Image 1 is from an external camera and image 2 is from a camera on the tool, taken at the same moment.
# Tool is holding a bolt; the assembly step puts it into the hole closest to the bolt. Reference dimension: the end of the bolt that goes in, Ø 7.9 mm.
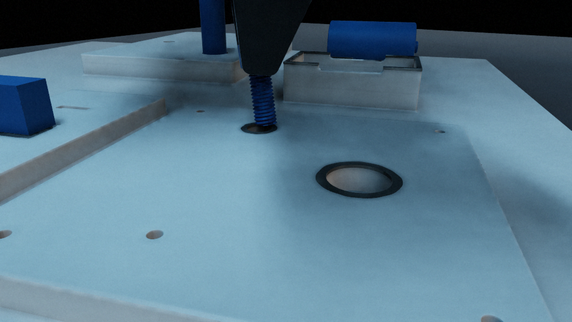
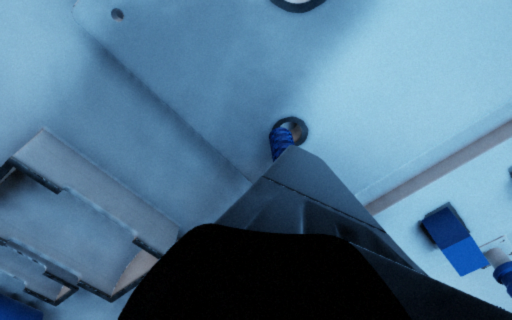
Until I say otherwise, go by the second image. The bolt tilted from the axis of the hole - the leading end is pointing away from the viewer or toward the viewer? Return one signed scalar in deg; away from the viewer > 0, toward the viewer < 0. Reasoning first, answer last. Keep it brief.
If it were straight, the bolt would be seen about 29° from end-on
It's seen about 38° from end-on
Its back end leans 38 - 29 = 9° away from the viewer, so its leading end points toward the viewer
So: -9
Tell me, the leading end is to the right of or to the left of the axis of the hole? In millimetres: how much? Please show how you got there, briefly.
Leading end at (280, 136), hole at (289, 133)
Gap along the axis ≈ 0.8 mm
Pushed straight in, it lands at (280, 135)
Its miss has a component of 9.5 px to the left
Scale that way ≈ 2.9 px/mm
Offset = 9.5 / 2.9 = 3.3 mm
So: 3.3 mm left
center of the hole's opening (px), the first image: (259, 127)
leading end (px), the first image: (266, 123)
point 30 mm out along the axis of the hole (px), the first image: (257, 39)
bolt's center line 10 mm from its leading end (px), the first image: (262, 95)
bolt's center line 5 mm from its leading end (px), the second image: (282, 145)
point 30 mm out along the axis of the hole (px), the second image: (303, 185)
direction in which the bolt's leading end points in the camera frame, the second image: [-0.07, -0.65, 0.75]
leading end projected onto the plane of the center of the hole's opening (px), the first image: (266, 125)
